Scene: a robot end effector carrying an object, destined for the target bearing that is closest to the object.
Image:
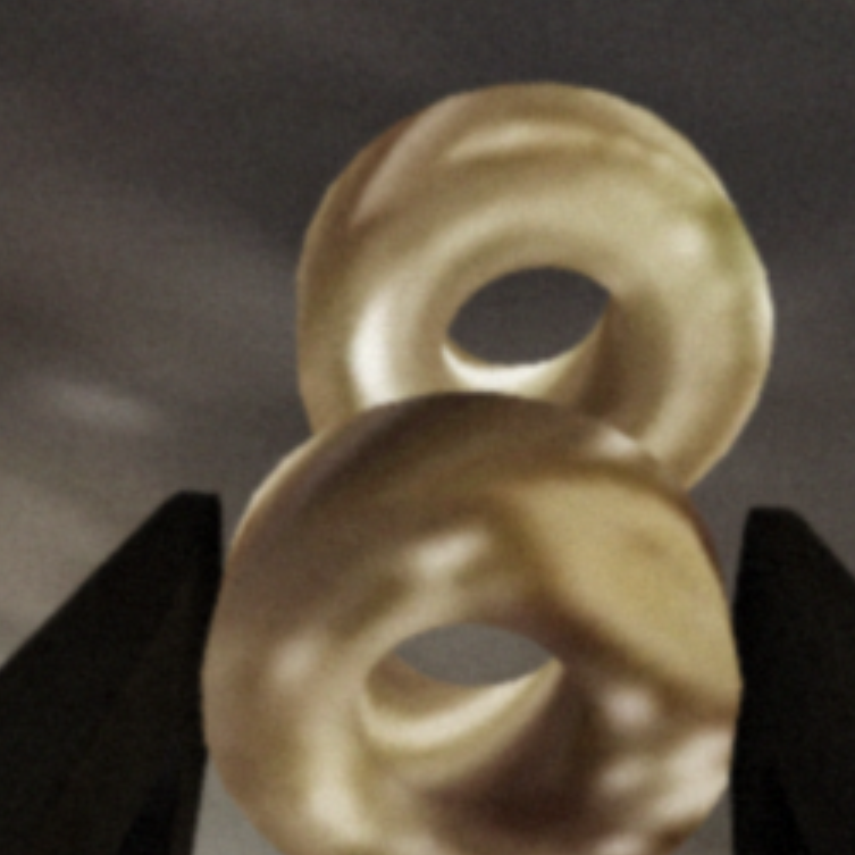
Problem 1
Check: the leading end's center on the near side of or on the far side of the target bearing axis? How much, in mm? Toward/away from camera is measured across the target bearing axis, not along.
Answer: Far side, 0.4 mm
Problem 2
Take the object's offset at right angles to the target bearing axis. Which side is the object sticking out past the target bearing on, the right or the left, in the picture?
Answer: left
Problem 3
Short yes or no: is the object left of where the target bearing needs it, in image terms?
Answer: Yes
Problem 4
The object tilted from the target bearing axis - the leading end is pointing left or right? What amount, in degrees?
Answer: Right, 8°
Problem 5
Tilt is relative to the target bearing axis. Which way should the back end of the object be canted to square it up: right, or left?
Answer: It should be canted right.
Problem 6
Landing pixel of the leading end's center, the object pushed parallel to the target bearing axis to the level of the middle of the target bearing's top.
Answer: (438, 376)
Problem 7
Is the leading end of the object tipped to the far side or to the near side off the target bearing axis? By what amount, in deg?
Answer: Far side, 2°
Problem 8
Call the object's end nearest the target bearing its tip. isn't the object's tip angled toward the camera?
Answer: no
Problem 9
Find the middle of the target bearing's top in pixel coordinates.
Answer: (538, 350)
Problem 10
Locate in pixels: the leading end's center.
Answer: (474, 604)
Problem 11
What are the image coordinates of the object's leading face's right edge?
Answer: (723, 573)
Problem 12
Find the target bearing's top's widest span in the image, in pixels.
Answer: 479 px
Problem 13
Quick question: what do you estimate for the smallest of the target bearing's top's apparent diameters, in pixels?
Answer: 408 px
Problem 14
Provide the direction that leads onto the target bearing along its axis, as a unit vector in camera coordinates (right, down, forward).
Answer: [-0.10, -0.34, 0.93]
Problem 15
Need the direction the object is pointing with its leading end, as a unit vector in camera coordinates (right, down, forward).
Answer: [0.04, -0.34, 0.94]
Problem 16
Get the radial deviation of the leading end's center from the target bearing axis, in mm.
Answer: 8.5 mm
